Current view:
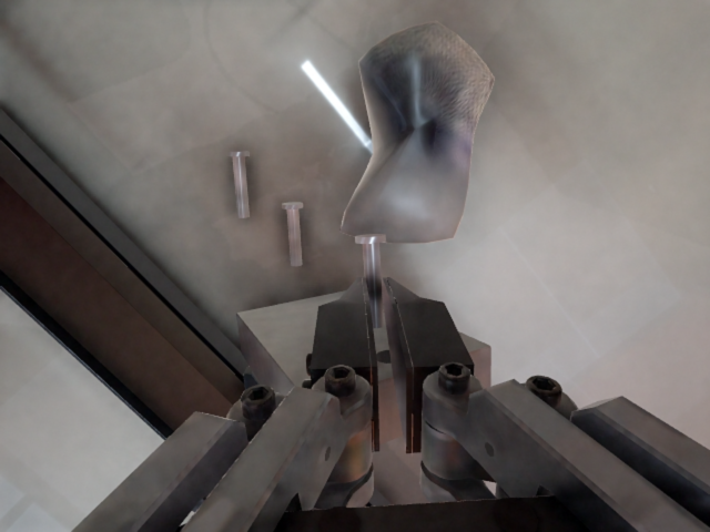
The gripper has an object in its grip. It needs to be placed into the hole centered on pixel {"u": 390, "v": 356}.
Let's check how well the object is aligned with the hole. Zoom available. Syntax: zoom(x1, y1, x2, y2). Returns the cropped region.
zoom(280, 220, 450, 390)
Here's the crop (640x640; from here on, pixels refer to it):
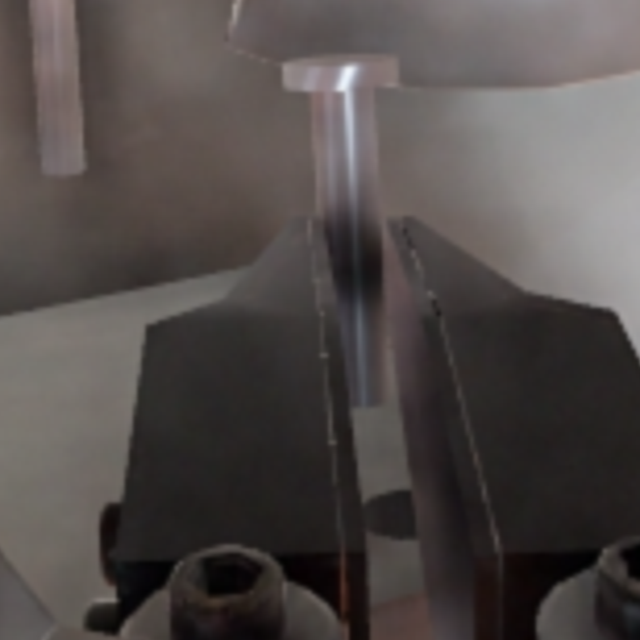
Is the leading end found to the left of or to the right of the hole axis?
Left
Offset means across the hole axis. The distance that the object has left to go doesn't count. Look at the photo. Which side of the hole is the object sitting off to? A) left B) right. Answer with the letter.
A
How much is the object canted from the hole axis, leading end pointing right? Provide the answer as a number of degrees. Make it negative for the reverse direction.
0
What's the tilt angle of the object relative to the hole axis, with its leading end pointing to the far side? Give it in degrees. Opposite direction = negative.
-3
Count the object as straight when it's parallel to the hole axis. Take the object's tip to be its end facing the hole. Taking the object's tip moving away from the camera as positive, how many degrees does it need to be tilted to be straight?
3°
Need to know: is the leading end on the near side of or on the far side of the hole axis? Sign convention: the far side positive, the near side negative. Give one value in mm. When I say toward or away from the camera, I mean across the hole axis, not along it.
9.5
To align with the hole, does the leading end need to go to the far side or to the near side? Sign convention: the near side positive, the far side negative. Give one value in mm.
9.5
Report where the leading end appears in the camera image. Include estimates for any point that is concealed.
(361, 398)
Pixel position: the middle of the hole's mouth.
(413, 513)
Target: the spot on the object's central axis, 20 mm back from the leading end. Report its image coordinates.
(347, 175)
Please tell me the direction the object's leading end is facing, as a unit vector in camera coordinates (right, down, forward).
[0.07, 0.98, 0.16]
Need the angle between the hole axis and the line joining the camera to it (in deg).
65
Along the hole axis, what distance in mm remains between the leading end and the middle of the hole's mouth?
6.7 mm
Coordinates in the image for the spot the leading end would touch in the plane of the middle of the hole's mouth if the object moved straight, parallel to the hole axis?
(365, 469)
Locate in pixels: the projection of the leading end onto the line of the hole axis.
(409, 437)
